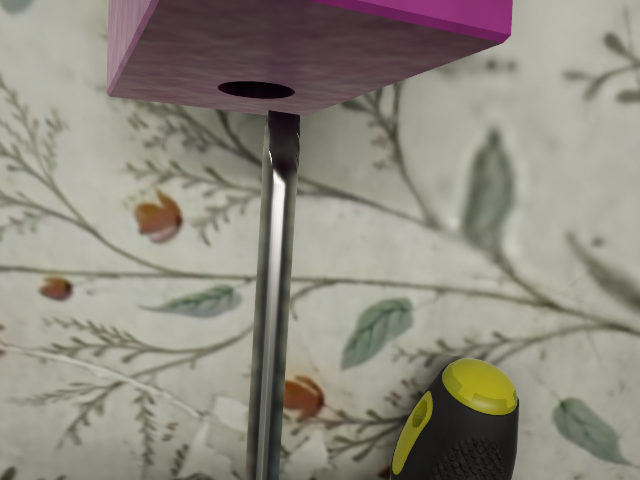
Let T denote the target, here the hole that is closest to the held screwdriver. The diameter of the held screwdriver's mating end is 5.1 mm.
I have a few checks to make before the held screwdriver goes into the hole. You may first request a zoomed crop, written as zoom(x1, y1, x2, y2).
zoom(150, 30, 460, 340)
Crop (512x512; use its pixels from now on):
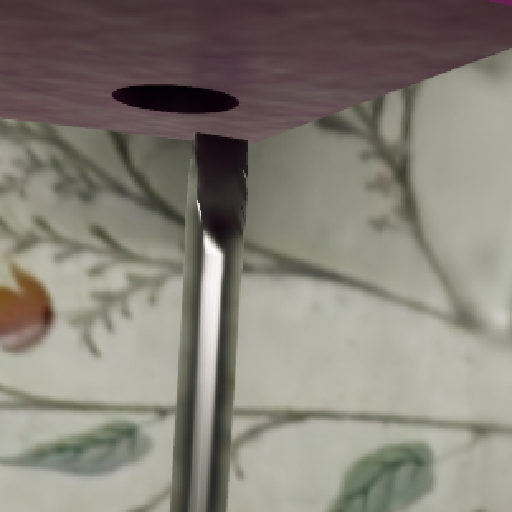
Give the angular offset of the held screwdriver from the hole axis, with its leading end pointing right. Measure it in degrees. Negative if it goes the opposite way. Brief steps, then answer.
Leading end at [220, 136]
30 mm back along its center line: [199, 495]
If it were straight, that would be at [208, 494]
The difference has a component of 8.4 px left
At about 11.92 px/mm, that's 8.4 / 11.92 = 0.7 mm
Its rear end leans asin(0.7 / 30) = 1° that way, so its leading end points right
Final answer: 1
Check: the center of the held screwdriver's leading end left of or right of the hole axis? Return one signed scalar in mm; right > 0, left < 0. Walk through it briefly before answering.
Leading end at [220, 136], hole at [176, 99]
Gap along the axis ≈ 2.7 mm
Pushed straight in, it lands at [221, 103]
Its miss has a component of 45.9 px right
Scale that way ≈ 12.15 px/mm
Offset = 45.9 / 12.15 = 3.8 mm
Final answer: 3.8
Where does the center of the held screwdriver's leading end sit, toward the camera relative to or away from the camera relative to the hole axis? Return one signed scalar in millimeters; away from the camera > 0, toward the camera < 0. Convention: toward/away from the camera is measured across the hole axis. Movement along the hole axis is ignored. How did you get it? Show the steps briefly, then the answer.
Leading end at [220, 136], hole at [176, 99]
Gap along the axis ≈ 2.7 mm
Pushed straight in, it lands at [221, 103]
Its miss has a component of 1.3 px away from the camera
Scale that way ≈ 2.66 px/mm
Offset = 1.3 / 2.66 = 0.5 mm
Final answer: 0.5
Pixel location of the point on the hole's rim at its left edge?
[111, 96]
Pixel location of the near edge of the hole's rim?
[174, 84]
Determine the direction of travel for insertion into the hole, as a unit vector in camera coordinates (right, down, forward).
[0.04, -1.00, -0.03]
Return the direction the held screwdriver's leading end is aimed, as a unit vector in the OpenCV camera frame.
[0.06, -1.00, -0.02]
